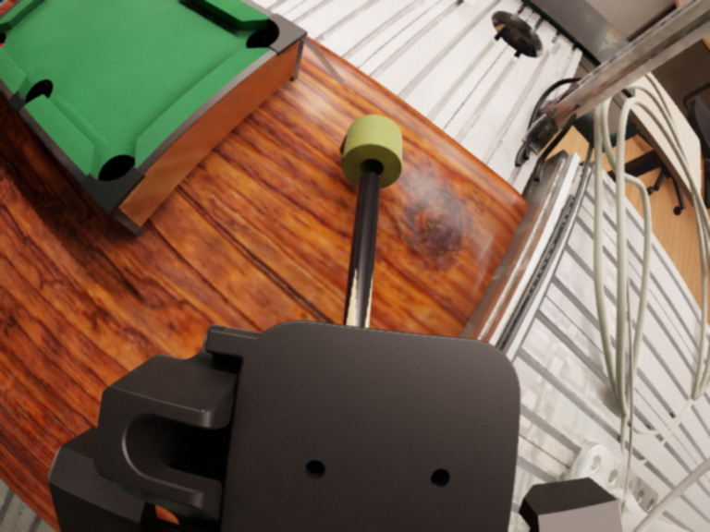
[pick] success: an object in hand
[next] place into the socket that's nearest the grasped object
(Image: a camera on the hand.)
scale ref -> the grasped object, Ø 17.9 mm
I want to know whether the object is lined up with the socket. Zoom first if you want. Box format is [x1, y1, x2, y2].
[330, 130, 430, 230]
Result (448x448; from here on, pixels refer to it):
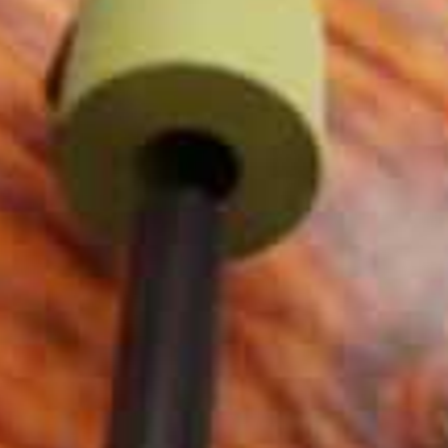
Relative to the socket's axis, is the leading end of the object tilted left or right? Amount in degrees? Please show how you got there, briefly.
Leading end at [179, 212]
30 mm back along its center line: [168, 328]
If it were straight, that would be at [169, 331]
The difference has a component of 0.7 px left
At about 5.97 px/mm, that's 0.7 / 5.97 = 0.1 mm
Its back end leans asin(0.1 / 30) = 0° that way
Answer: 0°
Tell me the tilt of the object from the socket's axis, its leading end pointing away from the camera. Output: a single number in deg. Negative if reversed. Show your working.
If it were straight, the object would be seen about 42° from end-on
It's seen about 41° from end-on
Its back end leans 42 - 41 = 1° closer to the camera, so its leading end points farther from the camera
Answer: 1
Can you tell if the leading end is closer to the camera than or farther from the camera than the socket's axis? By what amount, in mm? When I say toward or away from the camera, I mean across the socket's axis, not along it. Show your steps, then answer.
Leading end at [179, 212], socket at [187, 169]
Gap along the axis ≈ 8.9 mm
Pushed straight in, it lands at [182, 181]
Its miss has a component of 11.9 px farther from the camera
Scale that way ≈ 4.11 px/mm
Offset = 11.9 / 4.11 = 2.9 mm
Answer: 2.9 mm farther
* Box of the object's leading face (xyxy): [138, 181, 221, 243]
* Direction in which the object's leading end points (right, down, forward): [0.09, -0.81, 0.58]
